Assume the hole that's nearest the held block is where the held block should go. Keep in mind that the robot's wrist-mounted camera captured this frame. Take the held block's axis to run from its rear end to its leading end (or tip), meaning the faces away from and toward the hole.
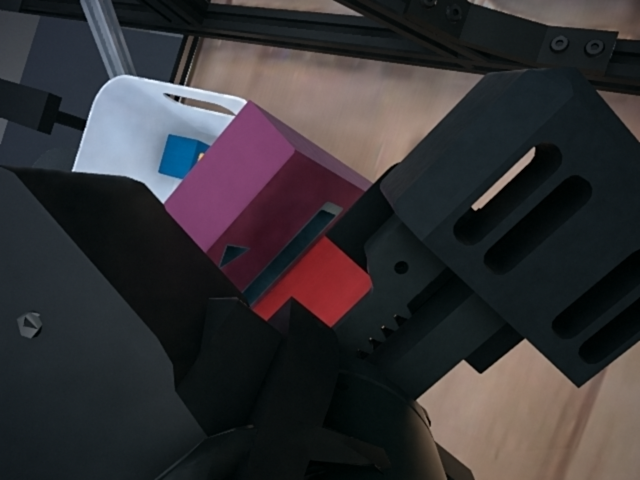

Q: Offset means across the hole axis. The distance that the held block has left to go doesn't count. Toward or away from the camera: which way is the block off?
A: Toward the camera

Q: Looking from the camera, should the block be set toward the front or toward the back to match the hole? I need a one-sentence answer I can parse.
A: It should be set toward the back.

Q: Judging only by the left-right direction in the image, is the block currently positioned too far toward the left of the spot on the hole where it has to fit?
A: No

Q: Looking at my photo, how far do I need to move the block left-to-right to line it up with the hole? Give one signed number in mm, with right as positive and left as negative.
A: -1 mm

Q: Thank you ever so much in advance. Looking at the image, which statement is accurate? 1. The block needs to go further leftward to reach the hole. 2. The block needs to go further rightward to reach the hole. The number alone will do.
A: 1
